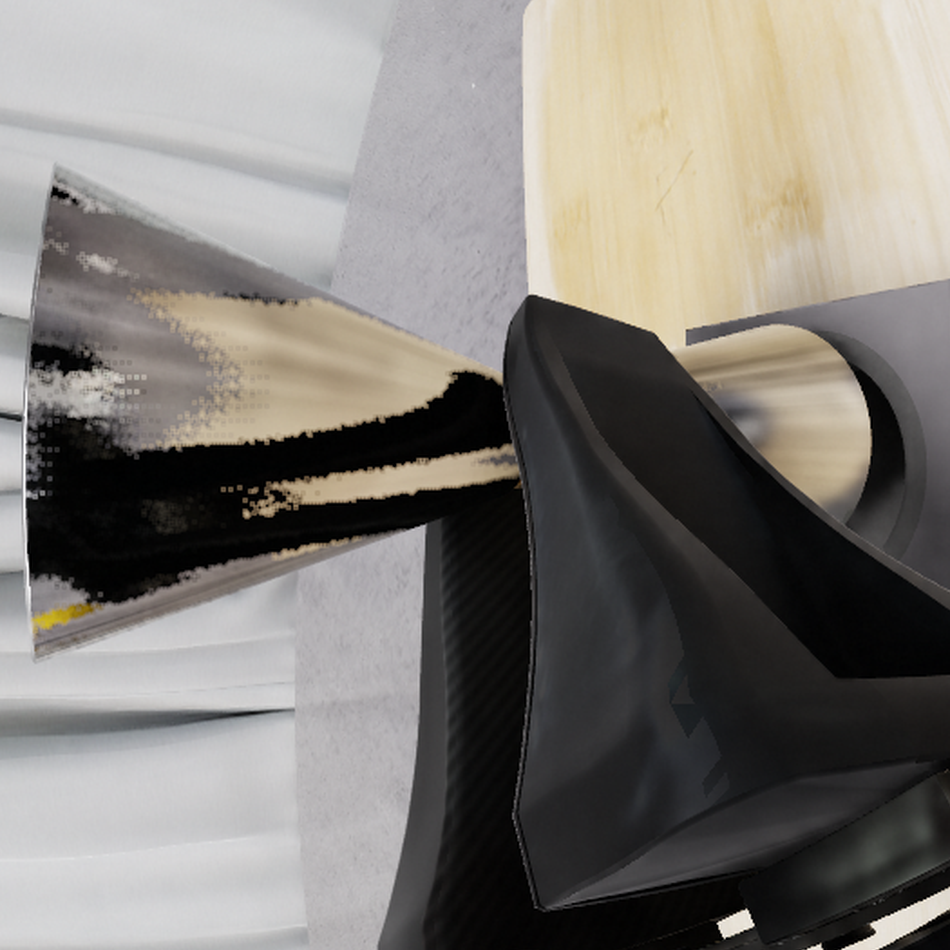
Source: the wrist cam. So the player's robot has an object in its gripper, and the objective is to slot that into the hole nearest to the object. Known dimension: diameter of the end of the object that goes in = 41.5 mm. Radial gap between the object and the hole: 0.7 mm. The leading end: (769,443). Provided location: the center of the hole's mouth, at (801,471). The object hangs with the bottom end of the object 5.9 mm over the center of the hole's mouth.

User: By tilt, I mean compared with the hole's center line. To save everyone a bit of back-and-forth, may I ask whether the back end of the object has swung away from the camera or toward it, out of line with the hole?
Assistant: Toward

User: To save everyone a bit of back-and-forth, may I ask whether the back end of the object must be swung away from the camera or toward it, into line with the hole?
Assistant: Away

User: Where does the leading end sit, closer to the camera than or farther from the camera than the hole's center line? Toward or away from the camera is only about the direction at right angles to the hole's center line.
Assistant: Farther
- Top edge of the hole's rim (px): (810,352)
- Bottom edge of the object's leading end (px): (764,560)
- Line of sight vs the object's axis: 38°
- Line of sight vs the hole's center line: 37°
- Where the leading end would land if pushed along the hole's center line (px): (790,445)
